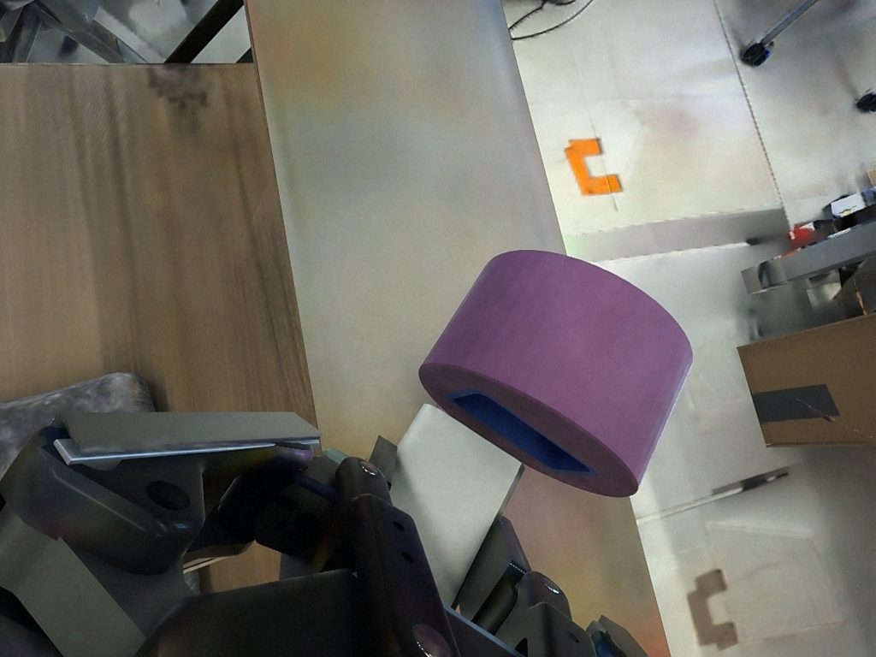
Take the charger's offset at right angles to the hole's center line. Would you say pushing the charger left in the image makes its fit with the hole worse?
Yes
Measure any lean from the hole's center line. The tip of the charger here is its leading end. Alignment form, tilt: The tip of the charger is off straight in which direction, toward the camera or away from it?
The tip is off straight by 2.9° away from the camera.
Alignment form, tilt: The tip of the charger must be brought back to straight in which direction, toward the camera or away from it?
The tip must be brought back 2.9° toward the camera.
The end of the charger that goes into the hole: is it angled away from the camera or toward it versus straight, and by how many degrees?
Away from the camera, 2.9°
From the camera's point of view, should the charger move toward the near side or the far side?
Toward the near side.
